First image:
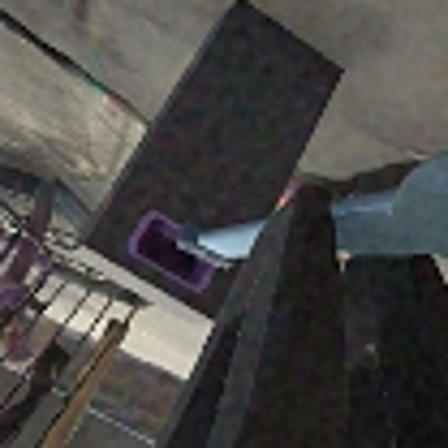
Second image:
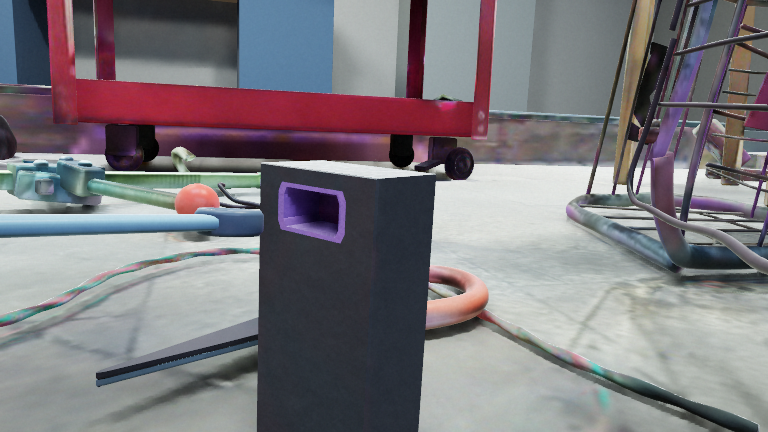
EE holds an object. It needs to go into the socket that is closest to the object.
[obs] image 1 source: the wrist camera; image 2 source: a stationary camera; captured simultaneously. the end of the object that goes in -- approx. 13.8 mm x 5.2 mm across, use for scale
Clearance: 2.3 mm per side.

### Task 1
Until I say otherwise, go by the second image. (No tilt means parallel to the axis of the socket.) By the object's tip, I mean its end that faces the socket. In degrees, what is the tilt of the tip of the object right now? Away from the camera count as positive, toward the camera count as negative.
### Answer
+4°

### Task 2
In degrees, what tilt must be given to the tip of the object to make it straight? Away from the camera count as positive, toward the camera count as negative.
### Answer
-4°

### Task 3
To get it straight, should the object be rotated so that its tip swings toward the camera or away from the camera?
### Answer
Toward the camera

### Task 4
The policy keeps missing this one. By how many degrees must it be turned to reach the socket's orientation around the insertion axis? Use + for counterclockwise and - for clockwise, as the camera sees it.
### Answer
-4°

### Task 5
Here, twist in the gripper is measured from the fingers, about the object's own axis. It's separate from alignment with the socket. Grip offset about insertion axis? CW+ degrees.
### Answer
+6°

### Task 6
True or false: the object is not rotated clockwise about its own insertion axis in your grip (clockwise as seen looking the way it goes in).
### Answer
False

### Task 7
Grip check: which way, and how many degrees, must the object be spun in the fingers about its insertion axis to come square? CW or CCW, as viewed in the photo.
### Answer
CCW 6°

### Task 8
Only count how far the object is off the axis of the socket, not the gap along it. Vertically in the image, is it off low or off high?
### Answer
Low

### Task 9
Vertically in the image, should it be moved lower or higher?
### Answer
Higher

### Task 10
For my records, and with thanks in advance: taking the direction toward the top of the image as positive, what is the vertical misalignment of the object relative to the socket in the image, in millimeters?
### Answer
-0.6 mm

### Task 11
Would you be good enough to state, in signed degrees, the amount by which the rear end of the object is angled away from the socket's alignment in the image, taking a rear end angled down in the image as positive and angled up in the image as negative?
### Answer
-5°

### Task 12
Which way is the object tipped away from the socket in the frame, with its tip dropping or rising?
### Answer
dropping

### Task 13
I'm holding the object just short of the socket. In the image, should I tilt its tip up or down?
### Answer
Up

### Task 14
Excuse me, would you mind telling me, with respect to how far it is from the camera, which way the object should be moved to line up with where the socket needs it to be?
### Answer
Nearer the camera

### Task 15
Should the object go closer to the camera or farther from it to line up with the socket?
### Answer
Closer
